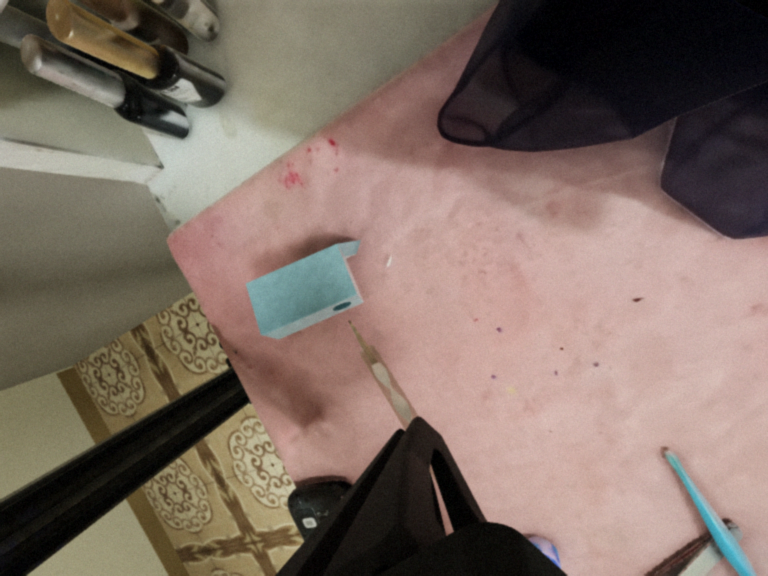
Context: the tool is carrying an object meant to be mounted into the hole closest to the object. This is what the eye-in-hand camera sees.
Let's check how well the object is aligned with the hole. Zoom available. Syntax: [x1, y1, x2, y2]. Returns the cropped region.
[310, 280, 410, 380]
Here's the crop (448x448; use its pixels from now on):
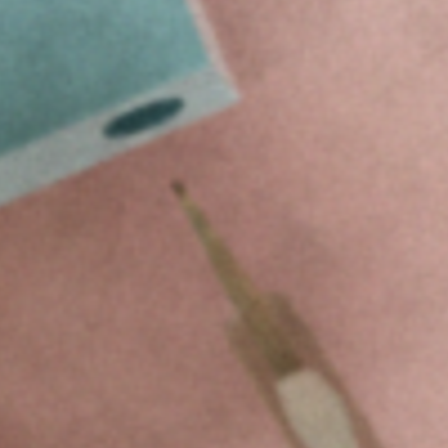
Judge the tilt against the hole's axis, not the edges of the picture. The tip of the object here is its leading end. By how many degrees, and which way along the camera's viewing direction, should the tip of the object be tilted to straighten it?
10° toward the camera
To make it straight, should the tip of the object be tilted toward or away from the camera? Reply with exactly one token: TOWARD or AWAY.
TOWARD
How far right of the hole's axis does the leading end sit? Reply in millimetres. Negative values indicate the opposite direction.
+1
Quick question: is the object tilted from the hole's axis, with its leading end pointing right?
No
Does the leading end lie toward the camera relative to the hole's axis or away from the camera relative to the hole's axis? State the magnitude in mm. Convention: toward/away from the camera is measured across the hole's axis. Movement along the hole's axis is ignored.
0 mm
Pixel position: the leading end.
(174, 182)
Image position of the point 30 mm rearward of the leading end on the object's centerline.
(320, 419)
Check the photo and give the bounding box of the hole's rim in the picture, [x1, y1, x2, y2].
[102, 98, 184, 137]
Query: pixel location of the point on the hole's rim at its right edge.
(184, 102)
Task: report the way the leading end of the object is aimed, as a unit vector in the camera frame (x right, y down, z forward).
[-0.53, -0.74, 0.41]
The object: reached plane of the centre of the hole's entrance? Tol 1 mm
No
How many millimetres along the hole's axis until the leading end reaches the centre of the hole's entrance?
8 mm
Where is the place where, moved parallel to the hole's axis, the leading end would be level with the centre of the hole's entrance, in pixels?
(148, 115)
